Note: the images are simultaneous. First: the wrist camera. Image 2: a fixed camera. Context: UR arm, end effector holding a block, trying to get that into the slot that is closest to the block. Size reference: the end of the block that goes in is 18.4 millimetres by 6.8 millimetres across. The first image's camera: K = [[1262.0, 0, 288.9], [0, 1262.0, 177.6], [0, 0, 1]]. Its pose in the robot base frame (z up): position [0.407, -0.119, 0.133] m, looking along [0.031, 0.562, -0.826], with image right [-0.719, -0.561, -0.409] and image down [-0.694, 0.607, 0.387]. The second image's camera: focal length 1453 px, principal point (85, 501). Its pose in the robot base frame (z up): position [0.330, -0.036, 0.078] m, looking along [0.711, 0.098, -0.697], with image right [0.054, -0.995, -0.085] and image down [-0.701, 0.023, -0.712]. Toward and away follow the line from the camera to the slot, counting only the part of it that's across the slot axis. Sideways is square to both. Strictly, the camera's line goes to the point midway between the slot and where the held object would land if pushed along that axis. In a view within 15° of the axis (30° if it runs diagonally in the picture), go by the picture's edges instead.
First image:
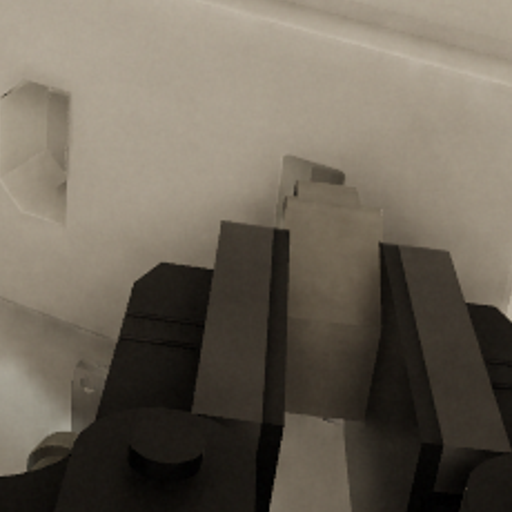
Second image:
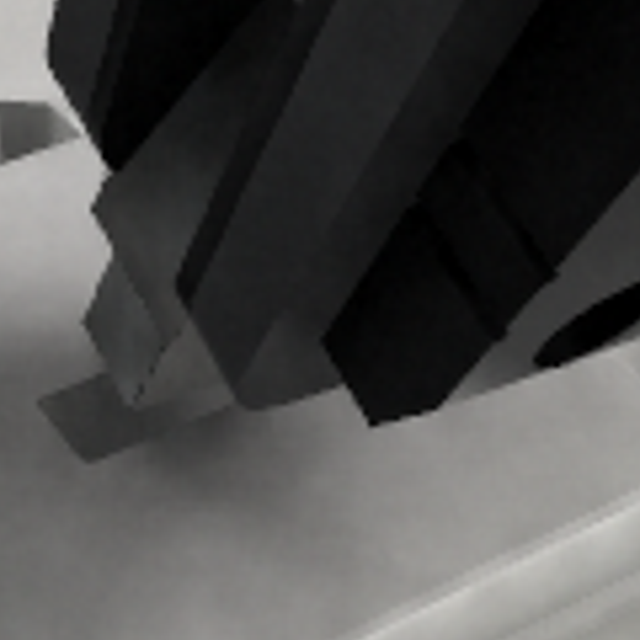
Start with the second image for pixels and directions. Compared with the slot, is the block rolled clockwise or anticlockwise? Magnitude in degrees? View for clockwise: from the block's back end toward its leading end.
0°

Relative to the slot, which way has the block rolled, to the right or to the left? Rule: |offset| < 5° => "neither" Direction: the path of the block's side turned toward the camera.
neither

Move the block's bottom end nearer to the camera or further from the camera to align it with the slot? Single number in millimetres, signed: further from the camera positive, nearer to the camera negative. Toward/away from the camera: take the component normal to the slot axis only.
3

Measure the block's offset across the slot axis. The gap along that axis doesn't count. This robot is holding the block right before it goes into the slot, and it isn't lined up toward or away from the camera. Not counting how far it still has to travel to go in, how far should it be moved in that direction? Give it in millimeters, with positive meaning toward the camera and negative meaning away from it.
-3 mm

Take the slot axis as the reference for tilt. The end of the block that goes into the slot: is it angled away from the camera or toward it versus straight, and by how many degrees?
Away from the camera, 17°

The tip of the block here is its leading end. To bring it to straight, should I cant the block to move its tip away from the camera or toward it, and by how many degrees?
Tip toward the camera, 17°

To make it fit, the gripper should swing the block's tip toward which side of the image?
Right

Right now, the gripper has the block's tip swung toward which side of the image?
Left

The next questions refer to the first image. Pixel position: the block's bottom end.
(314, 261)

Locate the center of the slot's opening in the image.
(303, 237)

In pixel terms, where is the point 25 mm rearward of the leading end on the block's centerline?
(323, 366)

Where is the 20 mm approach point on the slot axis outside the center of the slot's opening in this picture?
(225, 320)

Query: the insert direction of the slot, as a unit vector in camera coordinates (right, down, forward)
[0.41, -0.39, 0.83]

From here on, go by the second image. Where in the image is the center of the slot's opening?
(187, 377)

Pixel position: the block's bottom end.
(230, 330)

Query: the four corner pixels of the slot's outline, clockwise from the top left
(34, 399), (278, 300), (339, 356), (86, 463)

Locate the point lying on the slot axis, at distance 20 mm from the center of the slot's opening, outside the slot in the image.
(174, 112)

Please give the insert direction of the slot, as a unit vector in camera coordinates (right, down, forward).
[0.09, 0.71, 0.70]

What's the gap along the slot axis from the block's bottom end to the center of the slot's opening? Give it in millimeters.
6 mm

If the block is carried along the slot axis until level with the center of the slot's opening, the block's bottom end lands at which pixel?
(232, 401)

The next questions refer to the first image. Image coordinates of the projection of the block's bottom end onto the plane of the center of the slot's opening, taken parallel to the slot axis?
(334, 238)

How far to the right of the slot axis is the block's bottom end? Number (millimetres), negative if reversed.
3

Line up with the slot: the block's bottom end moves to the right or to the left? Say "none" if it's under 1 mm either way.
left

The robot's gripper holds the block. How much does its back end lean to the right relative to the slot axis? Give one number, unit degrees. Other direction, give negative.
16

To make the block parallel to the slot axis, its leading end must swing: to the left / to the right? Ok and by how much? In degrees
right, 16°
